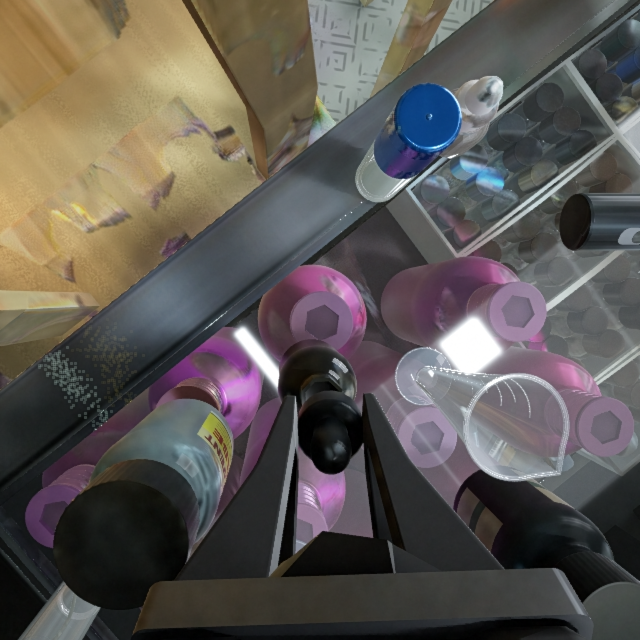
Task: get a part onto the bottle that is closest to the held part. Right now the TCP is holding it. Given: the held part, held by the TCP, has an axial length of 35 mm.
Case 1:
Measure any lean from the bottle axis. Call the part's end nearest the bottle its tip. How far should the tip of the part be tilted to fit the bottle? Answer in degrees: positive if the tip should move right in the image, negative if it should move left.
-5°
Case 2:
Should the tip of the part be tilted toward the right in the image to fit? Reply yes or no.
no
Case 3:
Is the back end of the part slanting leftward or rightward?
It slants leftward.
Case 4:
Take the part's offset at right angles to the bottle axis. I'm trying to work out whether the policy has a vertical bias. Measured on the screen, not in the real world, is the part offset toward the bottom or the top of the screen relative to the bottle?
Bottom
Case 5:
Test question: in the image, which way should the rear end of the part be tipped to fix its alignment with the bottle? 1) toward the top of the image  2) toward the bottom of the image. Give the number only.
1
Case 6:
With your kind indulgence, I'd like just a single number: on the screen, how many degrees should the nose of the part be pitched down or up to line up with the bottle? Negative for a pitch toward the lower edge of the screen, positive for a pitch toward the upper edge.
-4°
